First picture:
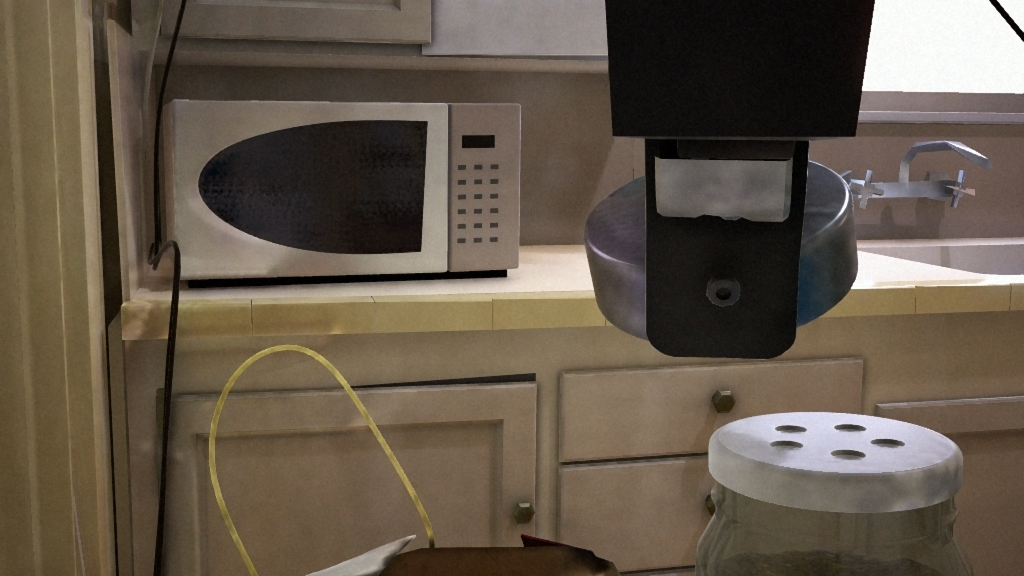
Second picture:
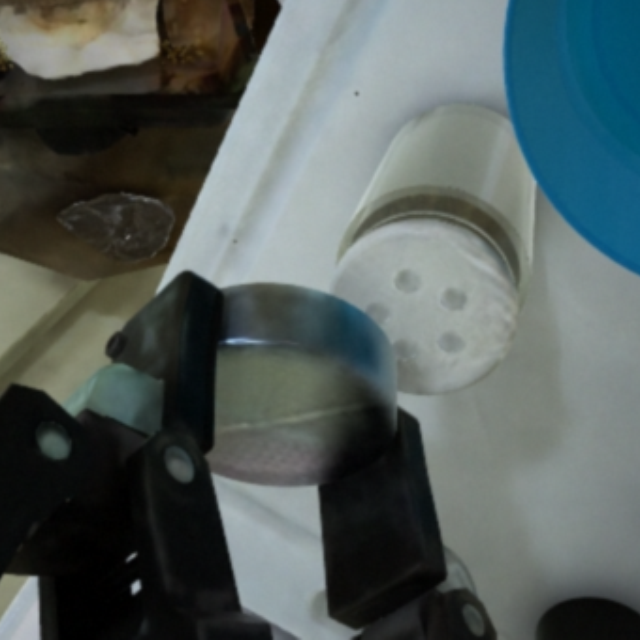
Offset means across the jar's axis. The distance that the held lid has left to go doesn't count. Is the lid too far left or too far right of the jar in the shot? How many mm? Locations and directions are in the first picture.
Left, 17.8 mm
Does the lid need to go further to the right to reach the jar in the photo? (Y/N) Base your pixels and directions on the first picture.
Y
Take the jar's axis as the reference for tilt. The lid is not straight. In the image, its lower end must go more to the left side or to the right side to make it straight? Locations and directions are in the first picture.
left
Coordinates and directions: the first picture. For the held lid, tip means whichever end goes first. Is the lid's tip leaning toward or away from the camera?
It's leaning away from the camera.
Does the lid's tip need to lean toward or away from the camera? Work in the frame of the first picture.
It needs to lean toward the camera.
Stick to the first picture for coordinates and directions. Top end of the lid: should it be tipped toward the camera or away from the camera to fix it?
away
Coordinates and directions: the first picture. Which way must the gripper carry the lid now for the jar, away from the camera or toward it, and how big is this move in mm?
Toward the camera, 15.2 mm.
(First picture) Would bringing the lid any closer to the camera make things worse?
No
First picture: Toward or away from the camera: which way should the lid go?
Toward the camera
